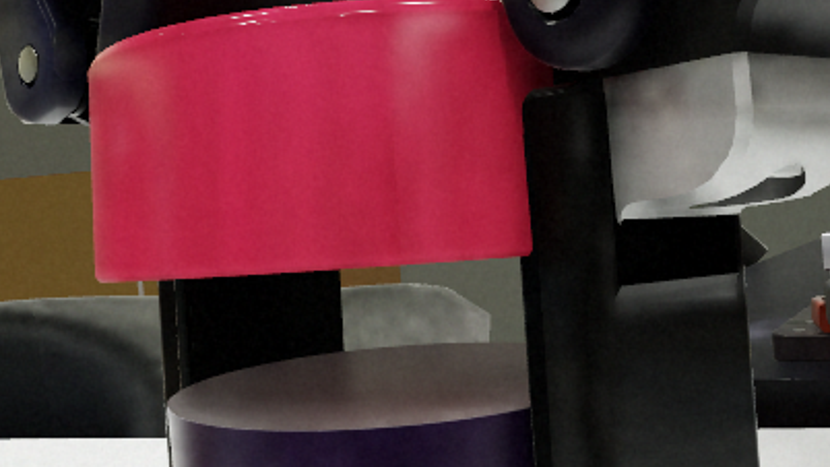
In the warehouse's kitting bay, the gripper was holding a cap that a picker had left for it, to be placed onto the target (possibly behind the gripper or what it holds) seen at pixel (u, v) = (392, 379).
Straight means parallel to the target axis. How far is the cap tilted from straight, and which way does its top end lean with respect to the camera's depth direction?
4.1 degrees, top end away from the camera
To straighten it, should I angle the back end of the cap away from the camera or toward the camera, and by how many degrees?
Toward the camera, 4.1 degrees
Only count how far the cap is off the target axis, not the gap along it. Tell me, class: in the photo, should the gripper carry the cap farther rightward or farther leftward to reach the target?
It should carry it farther rightward.
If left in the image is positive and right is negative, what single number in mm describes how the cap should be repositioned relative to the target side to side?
-1.4 mm
